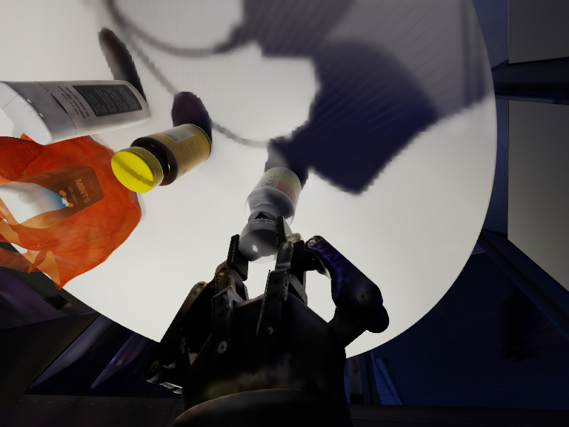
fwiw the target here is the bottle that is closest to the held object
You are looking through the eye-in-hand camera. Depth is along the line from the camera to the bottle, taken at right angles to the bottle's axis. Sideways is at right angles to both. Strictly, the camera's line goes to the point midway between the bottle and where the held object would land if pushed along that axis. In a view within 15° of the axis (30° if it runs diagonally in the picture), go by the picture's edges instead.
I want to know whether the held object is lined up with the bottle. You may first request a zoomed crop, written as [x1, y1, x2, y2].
[220, 170, 320, 270]
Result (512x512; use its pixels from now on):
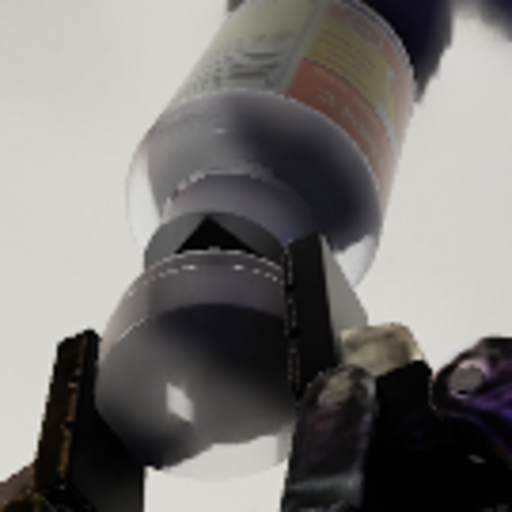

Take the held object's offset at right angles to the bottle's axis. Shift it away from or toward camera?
Away

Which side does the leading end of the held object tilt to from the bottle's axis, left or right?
Left

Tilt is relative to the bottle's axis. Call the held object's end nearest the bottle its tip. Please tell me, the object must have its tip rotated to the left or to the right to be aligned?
To the right.

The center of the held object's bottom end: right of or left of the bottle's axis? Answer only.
Right

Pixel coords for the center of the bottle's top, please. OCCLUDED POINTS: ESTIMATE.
(221, 280)

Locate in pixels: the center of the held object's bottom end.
(215, 333)

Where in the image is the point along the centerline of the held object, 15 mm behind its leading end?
(214, 390)

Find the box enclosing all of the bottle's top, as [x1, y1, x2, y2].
[141, 210, 301, 346]

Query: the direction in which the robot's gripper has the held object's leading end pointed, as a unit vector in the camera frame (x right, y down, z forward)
[-0.08, -0.54, 0.83]

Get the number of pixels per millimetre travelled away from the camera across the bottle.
4.1

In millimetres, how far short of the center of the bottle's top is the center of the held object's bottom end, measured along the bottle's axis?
19.5 mm

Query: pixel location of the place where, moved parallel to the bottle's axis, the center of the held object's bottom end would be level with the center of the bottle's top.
(241, 272)

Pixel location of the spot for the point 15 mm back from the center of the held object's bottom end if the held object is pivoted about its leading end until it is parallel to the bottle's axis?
(191, 388)
